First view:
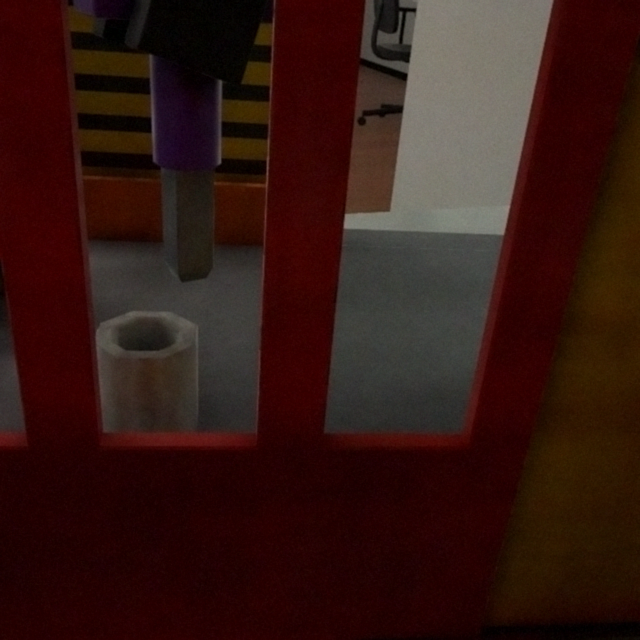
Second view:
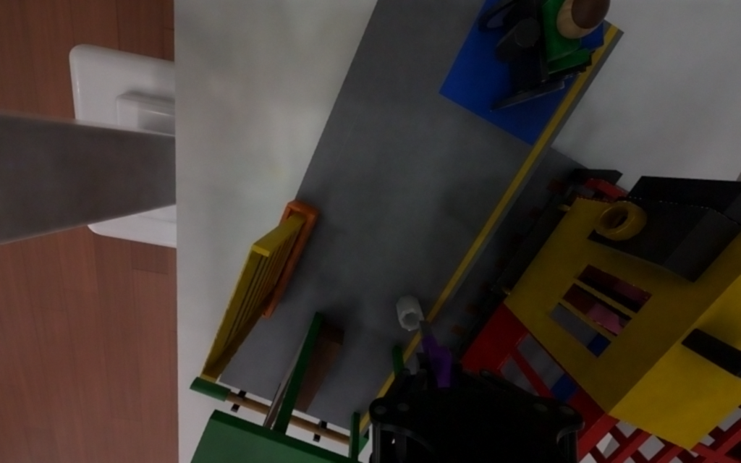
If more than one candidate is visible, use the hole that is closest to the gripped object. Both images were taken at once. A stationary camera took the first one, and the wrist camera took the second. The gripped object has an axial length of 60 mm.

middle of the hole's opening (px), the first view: (146, 333)
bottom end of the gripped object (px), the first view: (189, 276)
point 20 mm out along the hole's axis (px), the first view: (143, 249)
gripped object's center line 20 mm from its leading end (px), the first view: (187, 183)
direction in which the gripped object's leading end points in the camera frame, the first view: [-0.07, 0.89, 0.45]
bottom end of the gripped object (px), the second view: (422, 322)
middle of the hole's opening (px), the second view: (411, 319)
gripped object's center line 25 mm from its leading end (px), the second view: (429, 343)
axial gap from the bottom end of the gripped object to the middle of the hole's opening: 1.55 cm
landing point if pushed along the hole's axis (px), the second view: (419, 312)
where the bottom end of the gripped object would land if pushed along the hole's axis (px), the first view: (189, 340)
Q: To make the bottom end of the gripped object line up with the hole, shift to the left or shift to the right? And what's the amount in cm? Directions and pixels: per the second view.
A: left, 0.88 cm
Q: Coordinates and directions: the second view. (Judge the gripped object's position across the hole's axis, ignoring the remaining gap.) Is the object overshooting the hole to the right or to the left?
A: right
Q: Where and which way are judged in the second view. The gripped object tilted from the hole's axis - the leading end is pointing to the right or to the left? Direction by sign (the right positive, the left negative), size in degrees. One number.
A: 0
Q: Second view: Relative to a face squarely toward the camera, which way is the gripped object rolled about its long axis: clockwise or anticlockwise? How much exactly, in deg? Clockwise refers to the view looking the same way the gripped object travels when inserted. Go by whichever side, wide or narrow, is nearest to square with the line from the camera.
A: Can't tell exactly from this view: somewhere between 31° clockwise and 0°. A closer look or another angle would help.
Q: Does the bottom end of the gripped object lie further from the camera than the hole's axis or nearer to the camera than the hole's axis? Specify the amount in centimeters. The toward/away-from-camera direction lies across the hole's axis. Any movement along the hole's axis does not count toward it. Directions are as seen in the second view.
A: nearer, 0.50 cm
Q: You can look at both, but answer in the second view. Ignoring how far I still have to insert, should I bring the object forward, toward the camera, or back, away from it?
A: I should bring it back.
